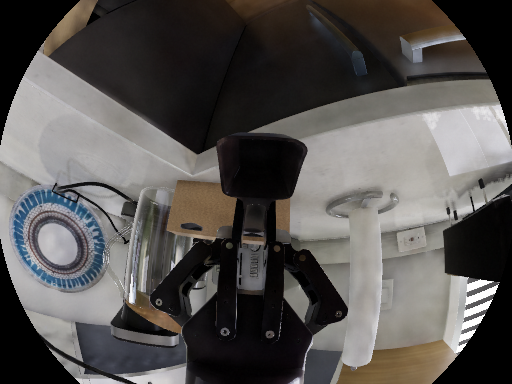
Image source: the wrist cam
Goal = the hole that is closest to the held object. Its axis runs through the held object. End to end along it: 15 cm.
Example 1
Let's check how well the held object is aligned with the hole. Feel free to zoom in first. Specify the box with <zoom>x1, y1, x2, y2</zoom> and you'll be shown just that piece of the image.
<zoom>200, 180, 300, 280</zoom>
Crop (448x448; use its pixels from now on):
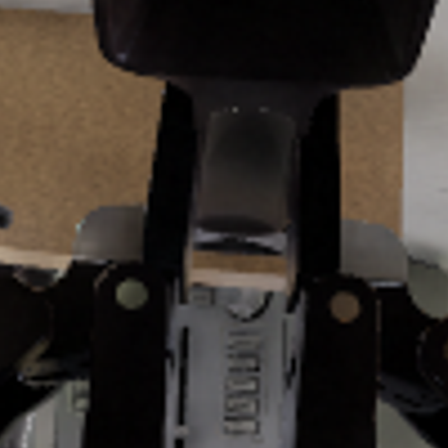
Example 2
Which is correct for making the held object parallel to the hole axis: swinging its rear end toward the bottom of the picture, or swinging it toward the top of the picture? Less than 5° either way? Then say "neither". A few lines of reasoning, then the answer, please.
Leading end at (233, 232)
50 mm back along its center line: (238, 161)
If it were straight, that would be at (237, 191)
The difference has a component of 31.0 px toward the top of the picture
At about 4.76 px/mm, that's 31.0 / 4.76 = 6.5 mm
Its rear end leans asin(6.5 / 50) = 7° that way, so its leading end points toward the bottom of the picture
Answer: Down
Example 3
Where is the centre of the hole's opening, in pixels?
(237, 236)
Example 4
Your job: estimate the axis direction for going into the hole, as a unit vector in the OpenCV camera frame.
[-0.04, 0.38, 0.92]
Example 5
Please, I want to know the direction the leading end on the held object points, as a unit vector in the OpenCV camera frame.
[-0.04, 0.50, 0.87]
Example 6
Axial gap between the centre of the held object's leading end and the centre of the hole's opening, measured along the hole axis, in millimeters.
Can't tell exactly from nearly end-on: about 0 to 17 mm. A look from the side would settle it.
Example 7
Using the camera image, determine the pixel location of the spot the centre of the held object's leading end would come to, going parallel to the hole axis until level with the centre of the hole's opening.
(233, 236)
